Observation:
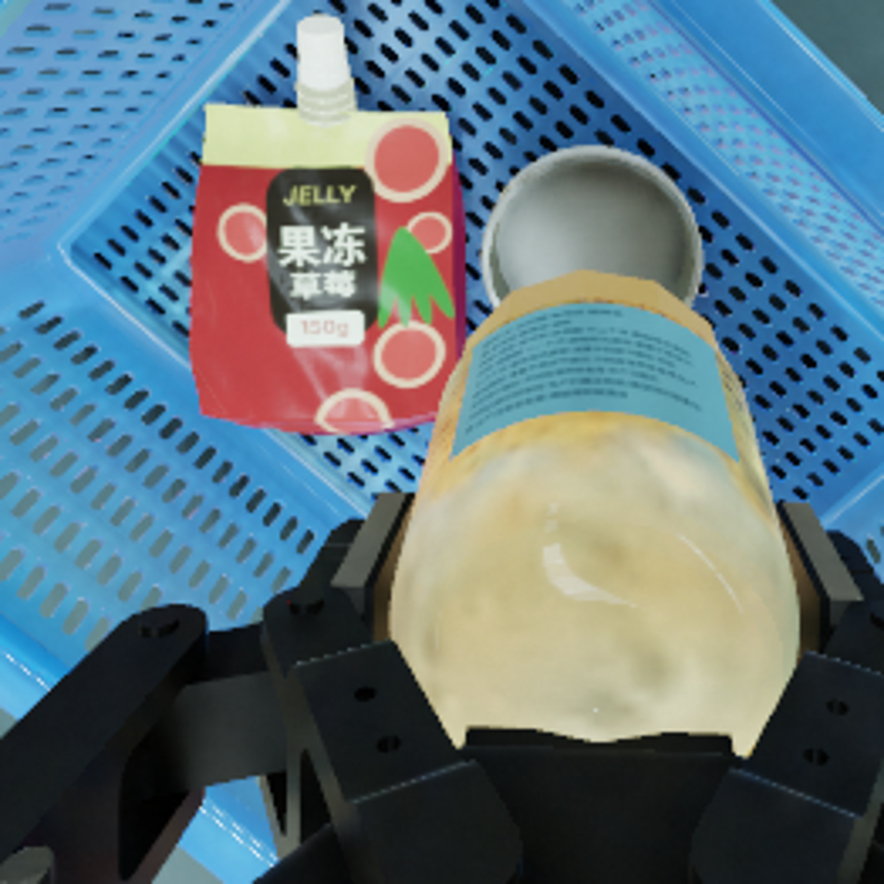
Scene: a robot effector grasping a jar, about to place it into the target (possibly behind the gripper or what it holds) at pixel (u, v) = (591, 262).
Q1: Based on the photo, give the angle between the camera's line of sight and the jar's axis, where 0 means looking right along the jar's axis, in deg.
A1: 35°

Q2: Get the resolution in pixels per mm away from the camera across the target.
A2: 3.0

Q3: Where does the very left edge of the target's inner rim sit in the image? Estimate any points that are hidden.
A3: (488, 262)

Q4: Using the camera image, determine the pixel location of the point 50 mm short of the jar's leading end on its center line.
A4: (593, 559)

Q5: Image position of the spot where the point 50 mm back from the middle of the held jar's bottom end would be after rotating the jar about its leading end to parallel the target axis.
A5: (594, 527)

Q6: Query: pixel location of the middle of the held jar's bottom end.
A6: (593, 392)

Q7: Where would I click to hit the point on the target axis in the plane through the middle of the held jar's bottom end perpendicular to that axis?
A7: (592, 377)

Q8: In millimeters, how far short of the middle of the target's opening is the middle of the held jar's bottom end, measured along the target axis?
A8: Hard to tell from this far: probably 75 to 105 mm. A closer look would settle it.

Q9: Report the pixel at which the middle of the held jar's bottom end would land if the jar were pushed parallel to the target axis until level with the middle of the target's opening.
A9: (592, 273)

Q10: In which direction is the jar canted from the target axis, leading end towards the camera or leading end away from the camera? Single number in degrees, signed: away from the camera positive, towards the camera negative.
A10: -8

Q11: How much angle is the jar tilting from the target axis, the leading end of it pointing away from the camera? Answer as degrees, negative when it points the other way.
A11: -8

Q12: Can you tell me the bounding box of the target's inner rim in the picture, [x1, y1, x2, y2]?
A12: [490, 162, 693, 357]
